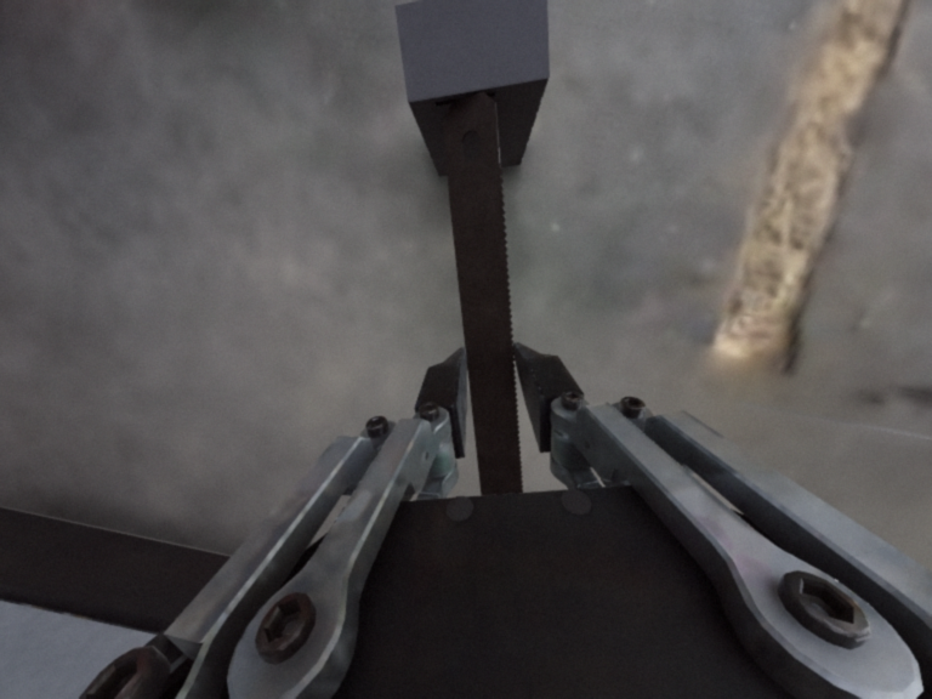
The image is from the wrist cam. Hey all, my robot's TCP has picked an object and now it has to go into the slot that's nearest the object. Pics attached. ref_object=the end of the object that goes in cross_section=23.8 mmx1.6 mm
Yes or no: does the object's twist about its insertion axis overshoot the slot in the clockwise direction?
No

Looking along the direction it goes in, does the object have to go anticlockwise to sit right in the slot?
No

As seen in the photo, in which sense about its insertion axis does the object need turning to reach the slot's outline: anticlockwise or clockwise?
clockwise

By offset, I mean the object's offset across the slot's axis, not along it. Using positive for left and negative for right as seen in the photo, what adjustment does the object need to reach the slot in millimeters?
+1 mm

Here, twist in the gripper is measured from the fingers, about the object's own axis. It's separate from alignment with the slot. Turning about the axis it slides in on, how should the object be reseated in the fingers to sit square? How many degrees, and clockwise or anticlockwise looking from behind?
21 degrees clockwise

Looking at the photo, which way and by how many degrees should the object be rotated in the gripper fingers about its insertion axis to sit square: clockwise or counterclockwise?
clockwise, 21°

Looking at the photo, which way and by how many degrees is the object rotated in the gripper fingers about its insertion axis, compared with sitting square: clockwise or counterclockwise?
counterclockwise, 21°
